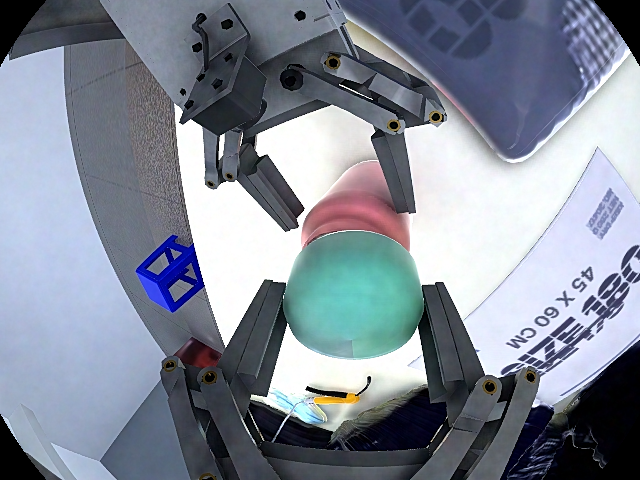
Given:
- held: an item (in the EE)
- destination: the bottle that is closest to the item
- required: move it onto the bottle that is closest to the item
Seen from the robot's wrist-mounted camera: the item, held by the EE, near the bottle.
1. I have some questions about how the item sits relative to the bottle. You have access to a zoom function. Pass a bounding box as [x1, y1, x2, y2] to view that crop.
[230, 150, 450, 370]
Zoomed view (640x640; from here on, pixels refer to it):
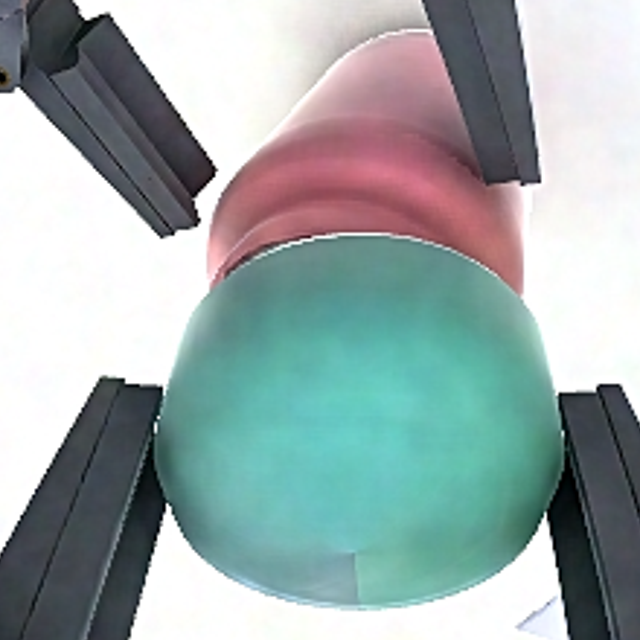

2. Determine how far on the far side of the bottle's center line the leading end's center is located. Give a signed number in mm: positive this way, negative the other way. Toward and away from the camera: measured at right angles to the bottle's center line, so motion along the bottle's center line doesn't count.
-2.5

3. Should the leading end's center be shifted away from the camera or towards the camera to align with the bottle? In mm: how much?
2.5 mm away

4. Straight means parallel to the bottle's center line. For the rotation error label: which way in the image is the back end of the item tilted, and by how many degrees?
Right, 13°

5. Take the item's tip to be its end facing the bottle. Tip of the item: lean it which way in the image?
Right

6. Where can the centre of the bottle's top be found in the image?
(329, 343)

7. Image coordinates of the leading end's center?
(361, 381)

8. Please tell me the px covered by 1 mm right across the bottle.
4.7

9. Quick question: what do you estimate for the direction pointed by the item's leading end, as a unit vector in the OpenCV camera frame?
[0.13, -0.55, 0.83]

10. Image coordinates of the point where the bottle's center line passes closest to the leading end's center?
(316, 372)

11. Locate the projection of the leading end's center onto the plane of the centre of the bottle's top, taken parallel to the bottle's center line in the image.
(372, 351)
